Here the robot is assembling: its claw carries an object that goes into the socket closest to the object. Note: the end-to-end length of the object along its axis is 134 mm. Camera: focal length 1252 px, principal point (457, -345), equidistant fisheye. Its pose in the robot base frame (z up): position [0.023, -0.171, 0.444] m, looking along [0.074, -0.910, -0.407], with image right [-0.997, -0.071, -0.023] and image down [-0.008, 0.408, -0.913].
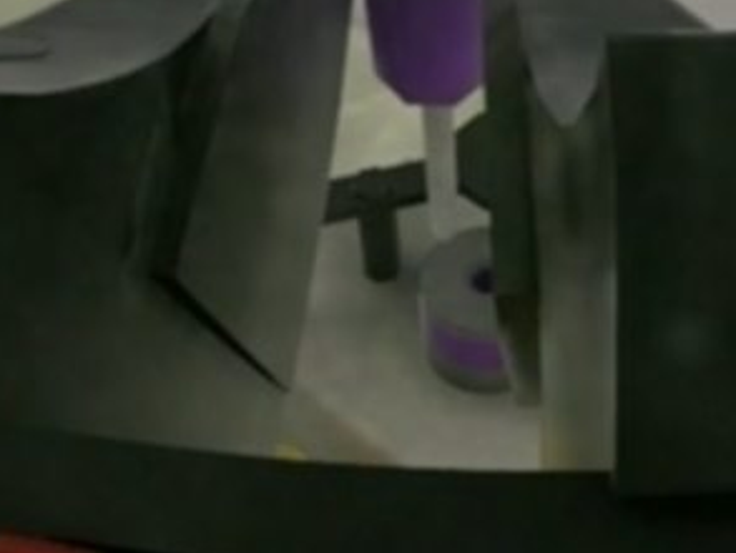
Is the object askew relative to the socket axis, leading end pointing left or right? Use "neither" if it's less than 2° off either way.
neither

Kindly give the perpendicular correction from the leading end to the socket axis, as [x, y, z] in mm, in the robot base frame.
[-8.1, -1.6, 0.0]

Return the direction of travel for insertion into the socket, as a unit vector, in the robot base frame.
[0.00, 0.00, -1.00]

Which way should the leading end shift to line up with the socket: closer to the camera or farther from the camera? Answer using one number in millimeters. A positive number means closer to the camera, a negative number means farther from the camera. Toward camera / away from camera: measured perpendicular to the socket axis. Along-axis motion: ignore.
-0.8

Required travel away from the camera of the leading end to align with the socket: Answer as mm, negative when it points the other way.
+0.8

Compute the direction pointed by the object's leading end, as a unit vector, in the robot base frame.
[0.03, -0.30, -0.95]

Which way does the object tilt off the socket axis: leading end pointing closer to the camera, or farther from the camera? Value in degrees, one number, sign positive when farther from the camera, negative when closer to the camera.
+18

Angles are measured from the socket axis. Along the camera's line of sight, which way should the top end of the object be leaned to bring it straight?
Away from the camera

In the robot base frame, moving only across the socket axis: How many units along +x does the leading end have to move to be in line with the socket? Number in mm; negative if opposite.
-8.1

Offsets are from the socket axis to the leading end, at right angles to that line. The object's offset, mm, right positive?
-8.2 mm
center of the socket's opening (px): (488, 276)
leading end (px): (444, 234)
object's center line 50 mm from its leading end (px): (437, 120)
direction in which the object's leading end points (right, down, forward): [0.01, 0.75, 0.67]
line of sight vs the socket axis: 38°
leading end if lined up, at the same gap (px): (487, 230)
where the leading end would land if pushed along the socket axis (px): (447, 281)
